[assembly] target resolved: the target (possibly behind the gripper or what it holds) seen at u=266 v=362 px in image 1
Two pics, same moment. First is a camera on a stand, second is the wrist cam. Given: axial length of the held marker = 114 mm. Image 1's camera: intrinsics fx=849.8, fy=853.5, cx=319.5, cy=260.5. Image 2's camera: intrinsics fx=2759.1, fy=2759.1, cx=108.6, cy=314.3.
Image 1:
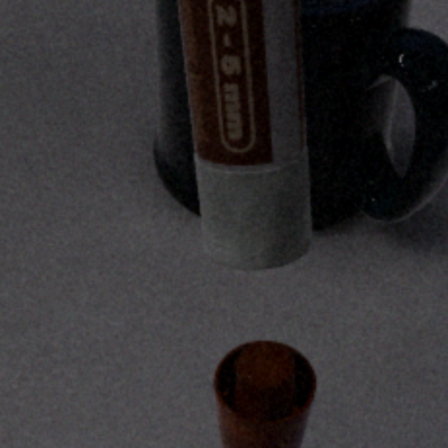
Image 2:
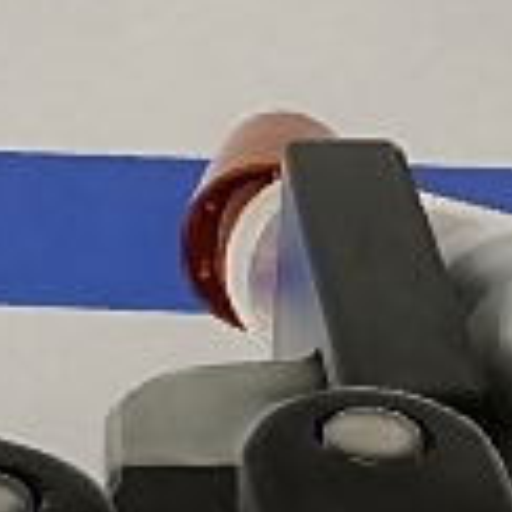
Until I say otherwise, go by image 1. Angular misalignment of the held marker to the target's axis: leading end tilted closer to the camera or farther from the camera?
Closer
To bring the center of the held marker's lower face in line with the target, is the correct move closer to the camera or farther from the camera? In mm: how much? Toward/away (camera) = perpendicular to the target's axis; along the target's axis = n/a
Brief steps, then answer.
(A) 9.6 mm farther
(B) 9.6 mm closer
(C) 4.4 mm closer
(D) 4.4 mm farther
Image 1: leading end at x=258, y=245, target at x=266, y=362
Image 2: leading end at x=322, y=266, target at x=266, y=269
Let g be the gap along the axis, d the offset away from image 1's camera, and s the offset to the right in image 1
s ≈ -2.4 mm
In image 1 it looks 18.9 mm out along the axis: 0.6 g + 0.8 d + 0.01 s = 18.9
In image 2 it looks -1.2 mm out along the axis: 0.36 g - 0.67 d + 0.65 s = -1.2
Solving: g = 18.8 mm, d = 9.6 mm
Final answer: B
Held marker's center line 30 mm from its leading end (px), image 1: x=244, y=63
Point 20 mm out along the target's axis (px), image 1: x=271, y=285
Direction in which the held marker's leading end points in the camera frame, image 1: [0.04, 0.88, 0.47]
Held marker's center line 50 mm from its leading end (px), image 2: x=421, y=317
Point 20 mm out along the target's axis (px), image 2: x=251, y=347
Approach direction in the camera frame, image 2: [0.12, -0.37, 0.92]
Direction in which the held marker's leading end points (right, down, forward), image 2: [-0.06, -0.09, 0.99]
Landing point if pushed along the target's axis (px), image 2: x=332, y=197
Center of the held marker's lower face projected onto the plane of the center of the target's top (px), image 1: x=255, y=319
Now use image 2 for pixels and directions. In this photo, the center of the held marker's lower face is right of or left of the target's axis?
Right
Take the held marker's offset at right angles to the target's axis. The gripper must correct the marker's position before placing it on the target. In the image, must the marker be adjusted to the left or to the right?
To the left
